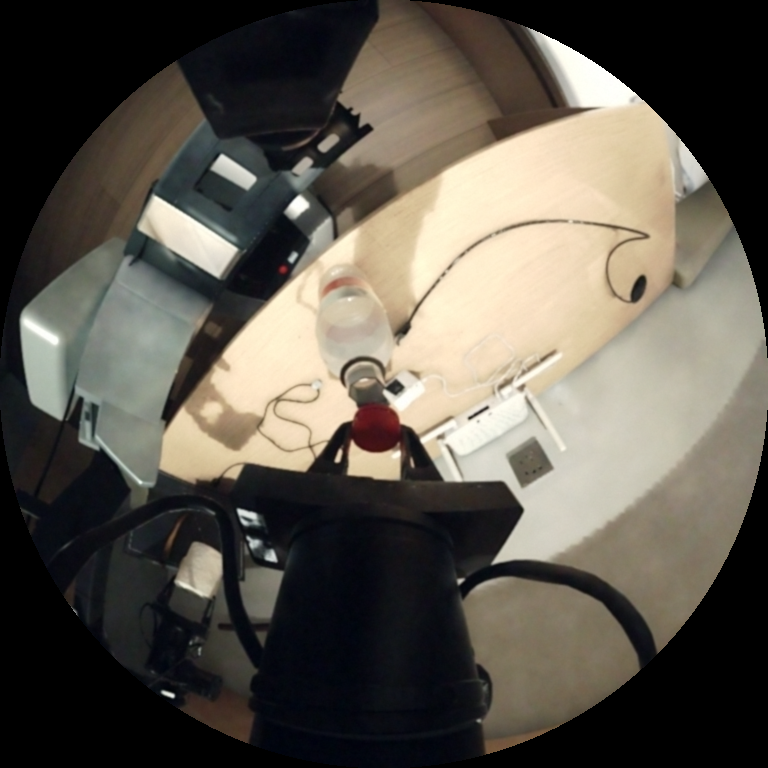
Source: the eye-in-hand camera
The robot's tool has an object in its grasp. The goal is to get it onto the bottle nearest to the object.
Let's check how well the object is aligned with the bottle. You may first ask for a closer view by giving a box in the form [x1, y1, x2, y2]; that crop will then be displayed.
[340, 360, 440, 460]
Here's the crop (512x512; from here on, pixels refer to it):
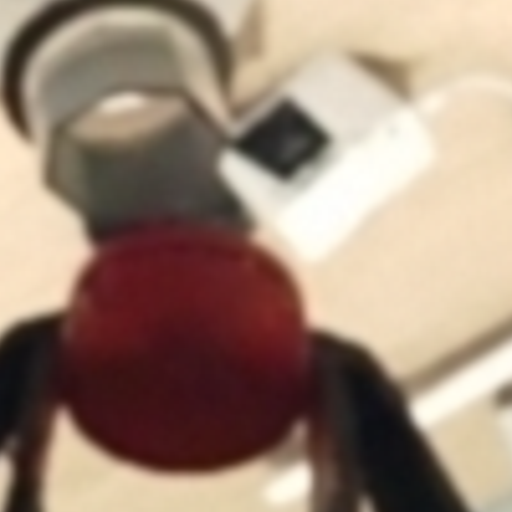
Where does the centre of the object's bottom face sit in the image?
[186, 309]
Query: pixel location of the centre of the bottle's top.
[135, 160]
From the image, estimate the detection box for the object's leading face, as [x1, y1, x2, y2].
[66, 224, 307, 384]
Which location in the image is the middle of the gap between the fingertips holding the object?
[184, 358]
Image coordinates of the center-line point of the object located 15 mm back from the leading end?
[182, 403]
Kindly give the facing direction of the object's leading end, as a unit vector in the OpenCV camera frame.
[0.01, -0.65, 0.76]
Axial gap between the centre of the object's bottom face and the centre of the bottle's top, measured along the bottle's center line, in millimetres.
16.6 mm
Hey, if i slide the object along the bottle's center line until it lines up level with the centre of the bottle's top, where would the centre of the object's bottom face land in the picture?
[164, 217]
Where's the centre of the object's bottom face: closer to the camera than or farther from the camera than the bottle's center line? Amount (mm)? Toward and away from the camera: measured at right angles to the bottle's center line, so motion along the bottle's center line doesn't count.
Farther, 11.8 mm
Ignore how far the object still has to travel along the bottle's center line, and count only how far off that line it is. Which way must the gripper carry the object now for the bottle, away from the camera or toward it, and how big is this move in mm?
Toward the camera, 11.8 mm.
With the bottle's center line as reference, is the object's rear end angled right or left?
Left
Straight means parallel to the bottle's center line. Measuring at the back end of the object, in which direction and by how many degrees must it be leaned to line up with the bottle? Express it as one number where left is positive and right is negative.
-12°
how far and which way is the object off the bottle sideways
2.0 mm right
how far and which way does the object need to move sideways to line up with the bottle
2.0 mm left
